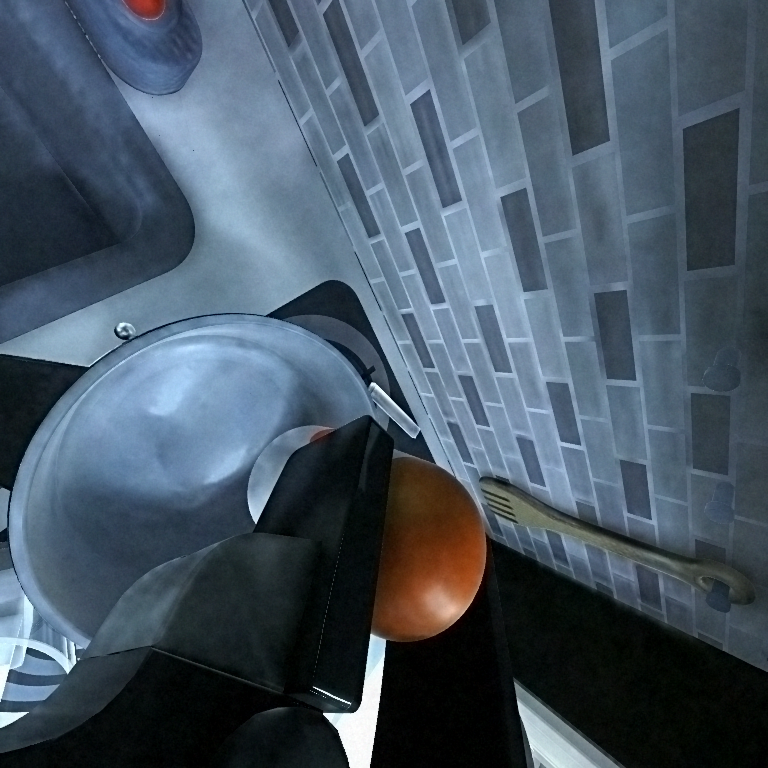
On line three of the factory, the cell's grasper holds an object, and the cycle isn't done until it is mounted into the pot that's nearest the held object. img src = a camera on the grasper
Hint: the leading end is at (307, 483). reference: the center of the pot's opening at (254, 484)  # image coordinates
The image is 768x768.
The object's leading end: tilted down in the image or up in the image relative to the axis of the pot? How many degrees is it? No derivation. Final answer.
down, 6°
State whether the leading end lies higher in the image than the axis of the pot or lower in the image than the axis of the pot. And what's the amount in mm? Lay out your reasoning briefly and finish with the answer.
Leading end at (307, 483), pot at (254, 484)
Gap along the axis ≈ 36.5 mm
Pushed straight in, it lands at (261, 453)
Its miss has a component of 29.0 px up in the image
Scale that way ≈ 2.61 px/mm
Offset = 29.0 / 2.61 = 11.1 mm
=> higher, 11.1 mm
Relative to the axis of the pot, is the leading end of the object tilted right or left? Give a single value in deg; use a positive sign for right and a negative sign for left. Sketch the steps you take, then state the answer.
Leading end at (307, 483)
50 mm back along its center line: (415, 547)
If it were straight, that would be at (437, 567)
The difference has a component of 22.7 px left
At about 4.53 px/mm, that's 22.7 / 4.53 = 5.0 mm
Its rear end leans asin(5.0 / 50) = 6° that way, so its leading end points right
=> 6
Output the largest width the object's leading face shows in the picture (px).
124 px
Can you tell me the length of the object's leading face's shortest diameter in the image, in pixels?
105 px
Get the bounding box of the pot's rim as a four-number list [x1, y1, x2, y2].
[26, 323, 378, 655]
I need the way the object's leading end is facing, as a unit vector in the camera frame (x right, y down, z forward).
[-0.55, 0.02, 0.83]
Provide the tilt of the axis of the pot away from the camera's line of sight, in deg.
28°
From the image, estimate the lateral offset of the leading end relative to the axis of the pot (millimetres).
11.6 mm
